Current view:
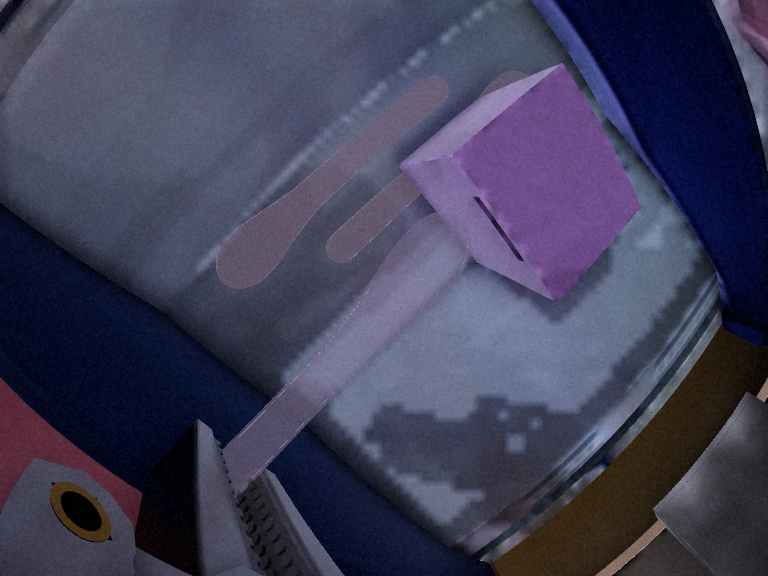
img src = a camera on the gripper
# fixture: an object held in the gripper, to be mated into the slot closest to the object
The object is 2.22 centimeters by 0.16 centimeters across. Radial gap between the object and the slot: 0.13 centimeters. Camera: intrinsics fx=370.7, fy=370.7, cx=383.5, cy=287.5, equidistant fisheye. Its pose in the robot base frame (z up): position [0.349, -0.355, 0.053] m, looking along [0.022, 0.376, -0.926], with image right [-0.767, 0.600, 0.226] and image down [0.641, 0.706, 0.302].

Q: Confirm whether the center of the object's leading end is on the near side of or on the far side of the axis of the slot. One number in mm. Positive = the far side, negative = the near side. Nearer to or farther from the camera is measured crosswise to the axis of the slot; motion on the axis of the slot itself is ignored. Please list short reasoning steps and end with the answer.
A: Leading end at (465, 224), slot at (499, 230)
Gap along the axis ≈ 6.4 mm
Pushed straight in, it lands at (480, 209)
Its miss has a component of 0.2 px to the far side
Scale that way ≈ 1.0 px/mm
Offset = 0.2 / 1.0 = 0.2 mm
Answer: 0.2
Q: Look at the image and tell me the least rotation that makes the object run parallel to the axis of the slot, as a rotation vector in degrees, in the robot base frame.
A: [-1, 18, 3]
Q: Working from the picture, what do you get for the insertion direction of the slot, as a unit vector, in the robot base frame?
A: [-1.00, -0.05, 0.00]
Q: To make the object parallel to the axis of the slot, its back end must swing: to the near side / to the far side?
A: far side
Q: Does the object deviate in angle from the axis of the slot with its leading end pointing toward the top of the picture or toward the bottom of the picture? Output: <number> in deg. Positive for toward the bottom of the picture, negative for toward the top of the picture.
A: -5
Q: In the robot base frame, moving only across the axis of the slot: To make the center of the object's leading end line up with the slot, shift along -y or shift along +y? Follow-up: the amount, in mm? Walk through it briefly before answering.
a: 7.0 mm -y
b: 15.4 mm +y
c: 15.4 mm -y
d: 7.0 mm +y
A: Move toward the bottom of the picture ≈ 7.9 mm, along [-0.05, 0.90, 0.43]
Move to the far side ≈ -0.2 mm, along [-0.02, 0.43, -0.90]
y: 7.9 × 0.9 + -0.2 × 0.43 = 7.0 mm
Answer: d
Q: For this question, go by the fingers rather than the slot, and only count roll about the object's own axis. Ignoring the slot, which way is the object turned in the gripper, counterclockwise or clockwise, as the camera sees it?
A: It's turned clockwise in the gripper.
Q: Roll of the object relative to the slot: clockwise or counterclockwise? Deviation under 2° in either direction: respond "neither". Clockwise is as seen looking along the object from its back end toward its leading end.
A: clockwise
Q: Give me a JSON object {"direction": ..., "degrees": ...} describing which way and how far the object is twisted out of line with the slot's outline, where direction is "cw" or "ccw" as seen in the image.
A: {"direction": "cw", "degrees": 12}
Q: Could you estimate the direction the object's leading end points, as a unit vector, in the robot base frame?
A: [-0.95, 0.01, -0.31]
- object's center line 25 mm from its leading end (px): (408, 285)
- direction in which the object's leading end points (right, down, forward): [0.66, -0.70, 0.27]
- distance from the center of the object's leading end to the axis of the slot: 8.0 mm
